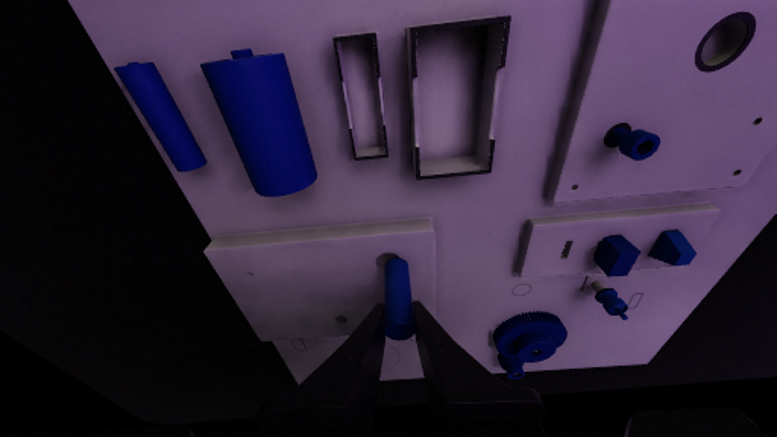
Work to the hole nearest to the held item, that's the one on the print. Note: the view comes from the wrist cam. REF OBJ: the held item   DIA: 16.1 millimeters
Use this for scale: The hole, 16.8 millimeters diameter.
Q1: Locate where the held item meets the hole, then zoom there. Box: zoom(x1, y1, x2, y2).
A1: zoom(310, 230, 470, 390)
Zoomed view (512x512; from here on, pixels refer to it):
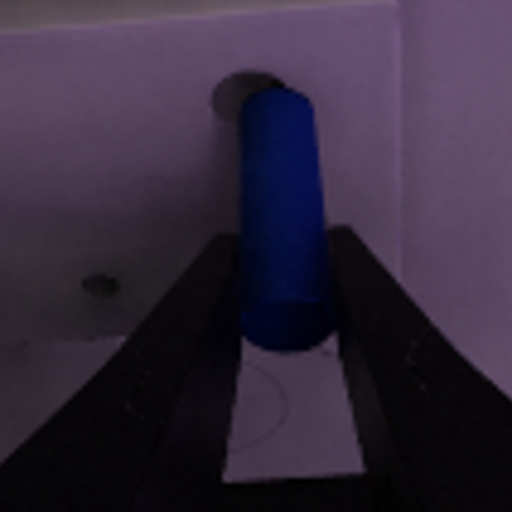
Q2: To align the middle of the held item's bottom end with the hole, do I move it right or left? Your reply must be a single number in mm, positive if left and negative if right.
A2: 5
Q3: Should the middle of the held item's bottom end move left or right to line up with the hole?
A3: Left
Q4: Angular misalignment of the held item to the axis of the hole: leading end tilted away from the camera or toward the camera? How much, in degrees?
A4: Toward, 0.2°
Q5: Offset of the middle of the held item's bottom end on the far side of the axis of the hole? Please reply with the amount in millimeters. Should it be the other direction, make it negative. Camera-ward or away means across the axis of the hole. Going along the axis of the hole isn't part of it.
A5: 2
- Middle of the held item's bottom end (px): (276, 113)
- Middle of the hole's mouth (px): (250, 101)
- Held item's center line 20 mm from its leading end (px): (280, 187)
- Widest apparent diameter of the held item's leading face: 76 px
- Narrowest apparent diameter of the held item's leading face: 55 px
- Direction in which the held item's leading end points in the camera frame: [-0.02, -0.57, 0.82]
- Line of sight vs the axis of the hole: 43.6°
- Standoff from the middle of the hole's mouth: 2 mm
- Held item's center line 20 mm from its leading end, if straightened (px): (280, 187)
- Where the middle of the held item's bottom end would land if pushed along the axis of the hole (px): (276, 107)
